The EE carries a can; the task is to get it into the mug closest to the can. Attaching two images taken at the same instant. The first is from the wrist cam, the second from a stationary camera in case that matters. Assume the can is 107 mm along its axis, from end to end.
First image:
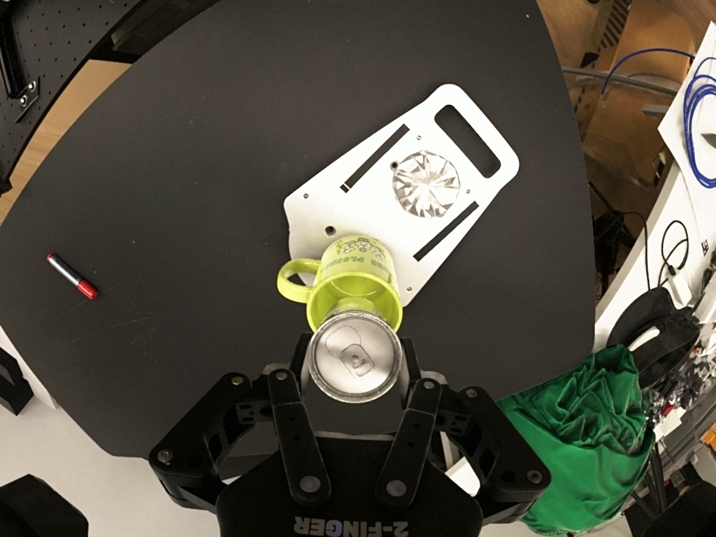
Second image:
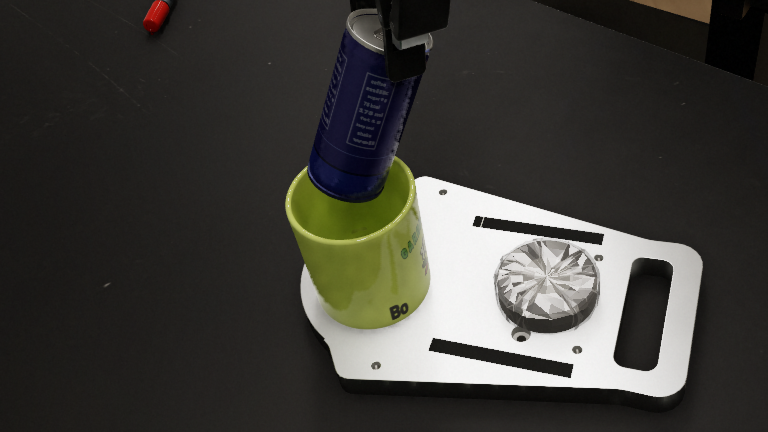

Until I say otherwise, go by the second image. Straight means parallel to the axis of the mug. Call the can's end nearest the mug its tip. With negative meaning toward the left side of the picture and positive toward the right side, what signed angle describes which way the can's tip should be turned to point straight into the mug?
+26°
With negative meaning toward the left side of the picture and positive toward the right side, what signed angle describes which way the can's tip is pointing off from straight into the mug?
-26°
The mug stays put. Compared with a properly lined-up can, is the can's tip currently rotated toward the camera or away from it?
The tip is rotated 4° toward the camera.
